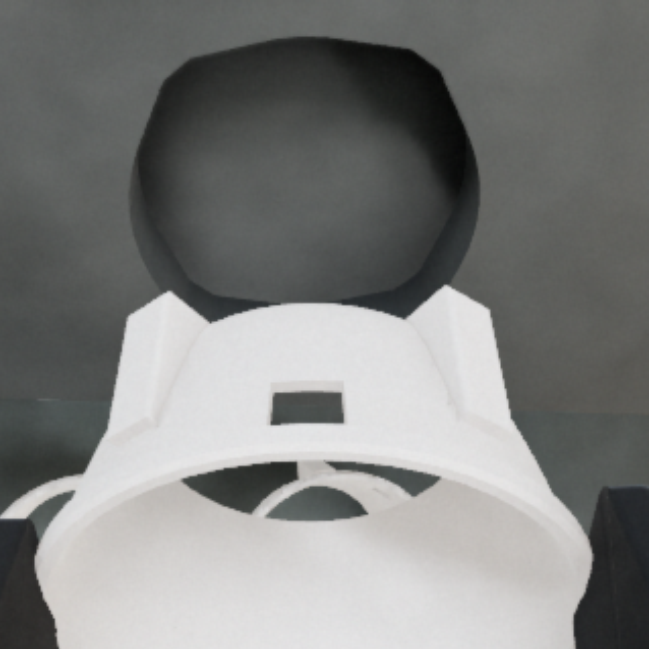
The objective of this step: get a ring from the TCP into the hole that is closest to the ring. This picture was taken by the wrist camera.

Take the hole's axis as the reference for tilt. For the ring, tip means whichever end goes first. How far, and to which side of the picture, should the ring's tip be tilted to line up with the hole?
2° to the left
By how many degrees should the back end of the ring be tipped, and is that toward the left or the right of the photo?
2°, toward the right.
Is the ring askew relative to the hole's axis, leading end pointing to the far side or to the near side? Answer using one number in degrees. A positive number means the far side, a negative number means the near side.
-14
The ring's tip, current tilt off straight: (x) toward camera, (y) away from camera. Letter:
x
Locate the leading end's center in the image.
(309, 427)
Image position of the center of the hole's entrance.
(303, 208)
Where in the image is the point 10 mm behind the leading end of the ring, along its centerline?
(310, 534)
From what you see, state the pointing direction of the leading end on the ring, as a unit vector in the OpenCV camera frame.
[0.03, -0.76, 0.65]
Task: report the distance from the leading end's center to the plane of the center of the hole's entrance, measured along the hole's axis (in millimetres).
36.6
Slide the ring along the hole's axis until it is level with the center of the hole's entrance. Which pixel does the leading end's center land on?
(299, 210)
